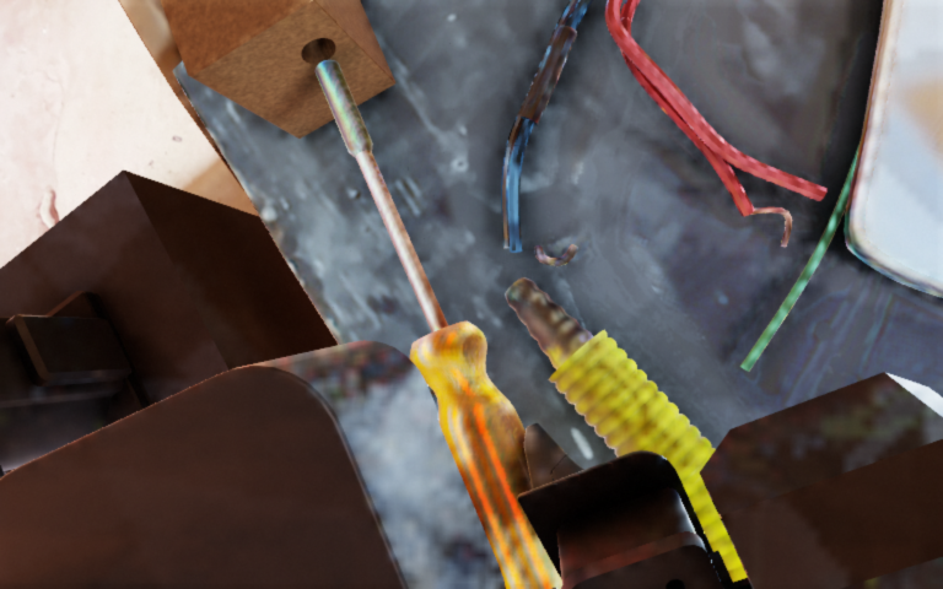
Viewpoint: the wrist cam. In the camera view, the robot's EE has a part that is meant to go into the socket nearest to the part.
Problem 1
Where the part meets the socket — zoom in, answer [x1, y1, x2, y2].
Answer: [260, 0, 400, 140]
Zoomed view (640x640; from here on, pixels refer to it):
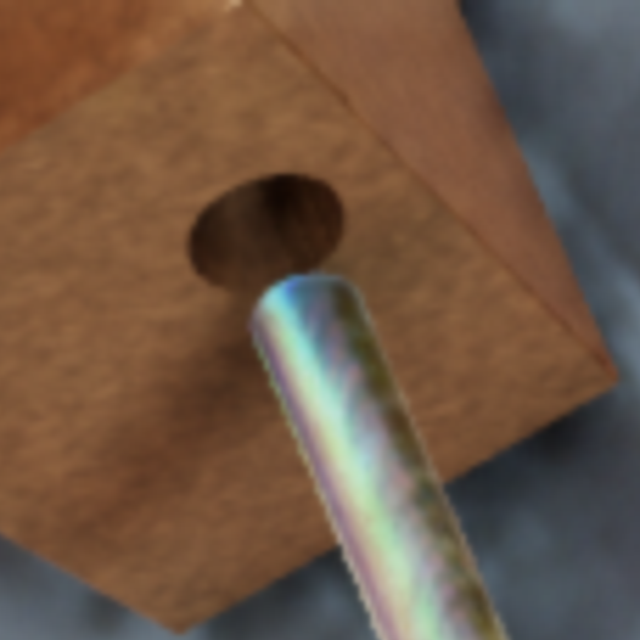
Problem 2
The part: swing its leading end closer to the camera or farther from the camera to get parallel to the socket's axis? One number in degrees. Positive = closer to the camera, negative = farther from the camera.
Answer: -0.7
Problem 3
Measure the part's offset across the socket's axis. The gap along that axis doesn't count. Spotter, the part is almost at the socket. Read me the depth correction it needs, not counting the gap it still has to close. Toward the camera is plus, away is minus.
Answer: +6.9 mm
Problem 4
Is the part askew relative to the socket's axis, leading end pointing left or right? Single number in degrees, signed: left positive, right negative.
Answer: +0.1
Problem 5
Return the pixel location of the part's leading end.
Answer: [303, 306]
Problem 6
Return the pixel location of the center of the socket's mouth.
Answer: [267, 234]
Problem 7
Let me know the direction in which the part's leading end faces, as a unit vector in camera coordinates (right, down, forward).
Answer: [-0.39, -0.91, 0.15]
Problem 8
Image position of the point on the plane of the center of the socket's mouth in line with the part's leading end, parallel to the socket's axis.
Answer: [294, 284]
